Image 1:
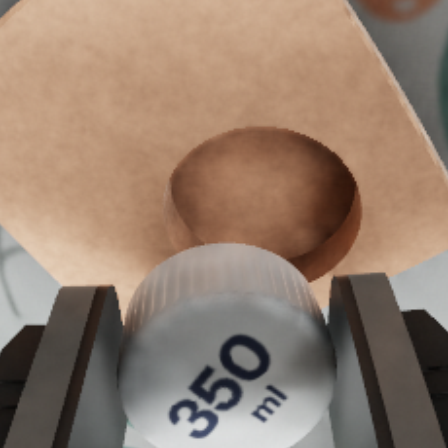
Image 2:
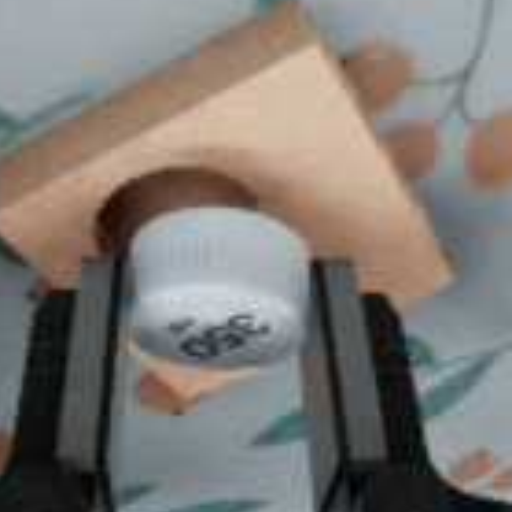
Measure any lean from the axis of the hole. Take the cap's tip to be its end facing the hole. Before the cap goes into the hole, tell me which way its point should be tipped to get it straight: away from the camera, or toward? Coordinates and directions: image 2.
Away
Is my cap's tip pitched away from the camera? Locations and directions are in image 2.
No.
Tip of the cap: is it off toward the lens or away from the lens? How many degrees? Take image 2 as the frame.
Toward the lens, 11.2°
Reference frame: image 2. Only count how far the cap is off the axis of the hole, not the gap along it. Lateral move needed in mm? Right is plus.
-6.6 mm
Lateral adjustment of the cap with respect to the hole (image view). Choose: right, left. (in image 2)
Left
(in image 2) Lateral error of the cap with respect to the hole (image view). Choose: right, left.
Right
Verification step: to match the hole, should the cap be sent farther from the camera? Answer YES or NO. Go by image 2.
YES
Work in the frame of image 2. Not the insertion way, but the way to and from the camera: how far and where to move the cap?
9.2 mm farther from the camera
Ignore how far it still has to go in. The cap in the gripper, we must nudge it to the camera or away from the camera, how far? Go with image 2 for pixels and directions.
Away from the camera, 9.2 mm.
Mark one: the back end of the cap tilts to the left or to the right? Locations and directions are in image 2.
left
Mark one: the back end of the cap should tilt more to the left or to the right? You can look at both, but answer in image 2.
right
